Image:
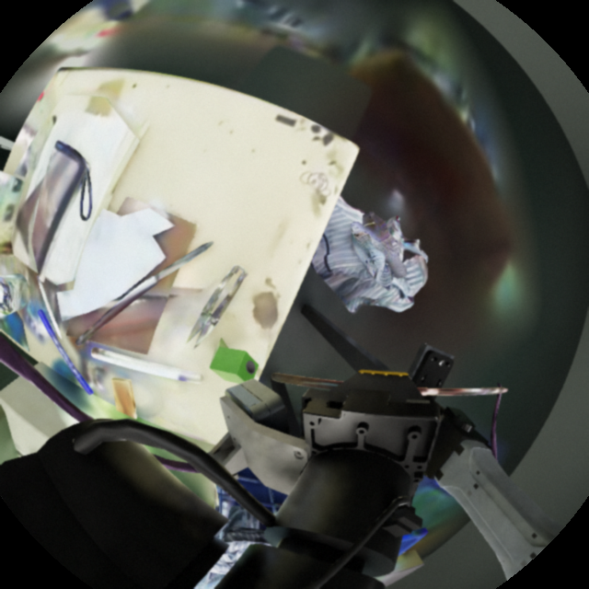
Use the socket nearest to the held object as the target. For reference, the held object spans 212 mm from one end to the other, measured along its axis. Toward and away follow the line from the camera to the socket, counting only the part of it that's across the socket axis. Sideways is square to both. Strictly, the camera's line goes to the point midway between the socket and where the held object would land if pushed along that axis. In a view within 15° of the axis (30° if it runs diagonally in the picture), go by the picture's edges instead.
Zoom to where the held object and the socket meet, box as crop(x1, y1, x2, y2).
crop(210, 330, 310, 430)
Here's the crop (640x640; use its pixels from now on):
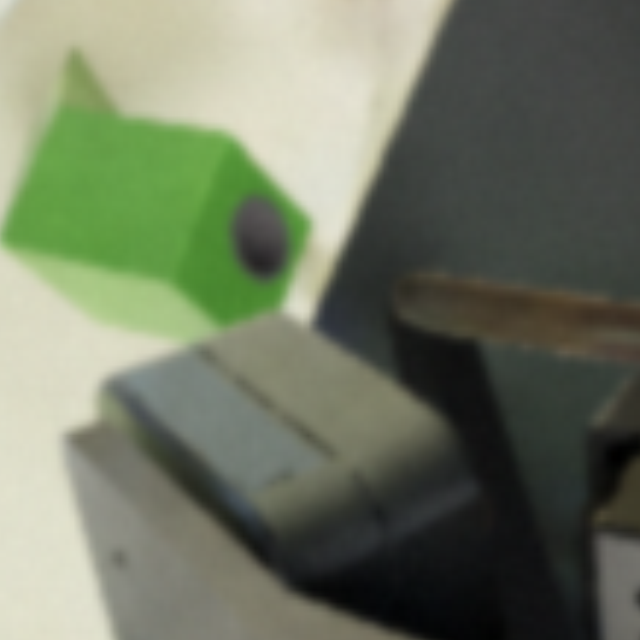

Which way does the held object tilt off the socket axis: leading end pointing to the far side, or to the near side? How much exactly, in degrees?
1° to the far side

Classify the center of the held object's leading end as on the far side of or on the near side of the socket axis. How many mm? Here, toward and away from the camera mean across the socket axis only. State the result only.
1.9 mm to the near side
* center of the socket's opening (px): [261, 239]
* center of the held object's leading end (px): [405, 298]
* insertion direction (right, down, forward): [-0.91, 0.00, 0.41]
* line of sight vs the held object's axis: 62°
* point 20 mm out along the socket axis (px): [368, 258]
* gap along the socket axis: 28.4 mm
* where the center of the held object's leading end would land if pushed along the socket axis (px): [249, 270]
